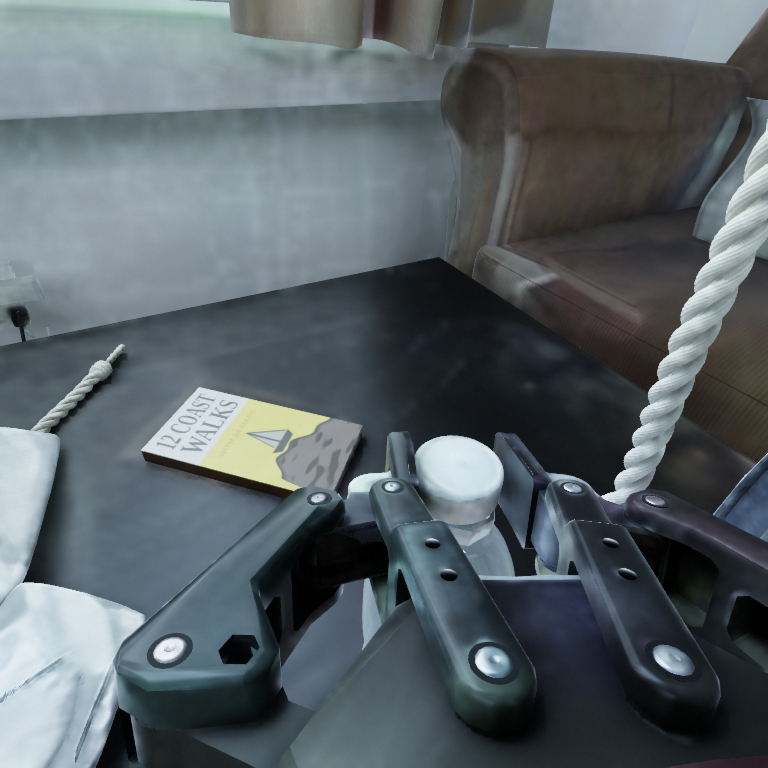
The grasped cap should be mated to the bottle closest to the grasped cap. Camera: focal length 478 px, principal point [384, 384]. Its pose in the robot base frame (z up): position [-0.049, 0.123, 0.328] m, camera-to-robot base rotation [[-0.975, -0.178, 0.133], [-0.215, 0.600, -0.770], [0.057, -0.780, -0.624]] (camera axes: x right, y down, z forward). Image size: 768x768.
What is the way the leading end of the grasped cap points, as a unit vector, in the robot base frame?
[-0.04, 0.04, -1.00]

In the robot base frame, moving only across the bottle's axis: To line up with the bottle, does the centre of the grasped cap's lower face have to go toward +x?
no

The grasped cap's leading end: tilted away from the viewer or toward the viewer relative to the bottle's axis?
toward

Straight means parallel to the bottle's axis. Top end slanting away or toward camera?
away

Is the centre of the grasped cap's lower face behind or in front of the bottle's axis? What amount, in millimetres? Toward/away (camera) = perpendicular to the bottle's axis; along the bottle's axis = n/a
0.4 mm behind

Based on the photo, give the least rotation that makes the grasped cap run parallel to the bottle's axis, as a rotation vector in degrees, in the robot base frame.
[-2, -2, 0]

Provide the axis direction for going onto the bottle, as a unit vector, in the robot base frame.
[0.00, 0.00, -1.00]

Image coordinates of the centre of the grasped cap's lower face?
[454, 489]

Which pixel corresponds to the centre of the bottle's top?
[461, 500]

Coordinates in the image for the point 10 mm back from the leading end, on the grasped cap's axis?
[457, 468]

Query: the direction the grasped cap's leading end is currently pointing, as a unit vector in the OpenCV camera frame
[-0.03, 0.81, 0.59]

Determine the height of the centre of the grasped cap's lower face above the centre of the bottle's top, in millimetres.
4.2

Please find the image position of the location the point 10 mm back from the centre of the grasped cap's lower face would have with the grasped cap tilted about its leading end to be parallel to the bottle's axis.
[458, 469]

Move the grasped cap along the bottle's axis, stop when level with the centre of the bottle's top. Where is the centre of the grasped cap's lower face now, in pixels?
[452, 497]

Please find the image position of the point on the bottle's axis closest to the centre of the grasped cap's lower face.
[463, 492]
